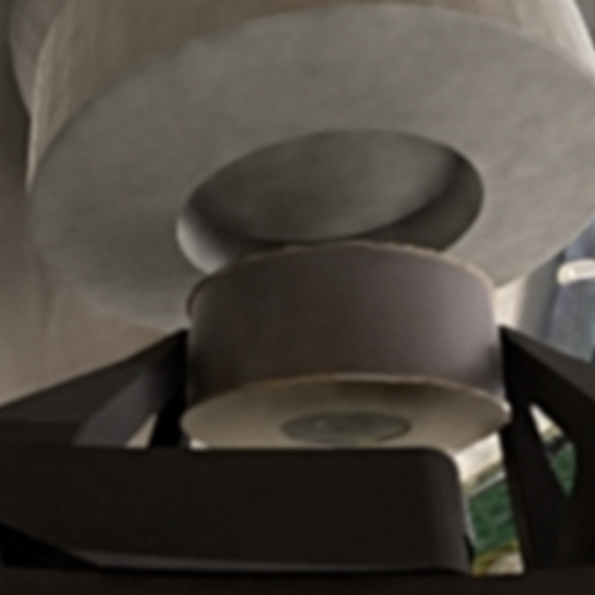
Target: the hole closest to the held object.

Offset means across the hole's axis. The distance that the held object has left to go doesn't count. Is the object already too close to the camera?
No
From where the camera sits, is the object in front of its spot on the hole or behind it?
behind
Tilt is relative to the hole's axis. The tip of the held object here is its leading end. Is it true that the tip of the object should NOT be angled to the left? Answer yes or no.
no
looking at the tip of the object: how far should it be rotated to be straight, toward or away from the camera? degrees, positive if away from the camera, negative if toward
+2°
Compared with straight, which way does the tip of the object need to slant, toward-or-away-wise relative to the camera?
Away from the camera
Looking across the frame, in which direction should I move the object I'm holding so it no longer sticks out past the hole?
To the right.
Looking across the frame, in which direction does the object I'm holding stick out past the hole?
To the left.
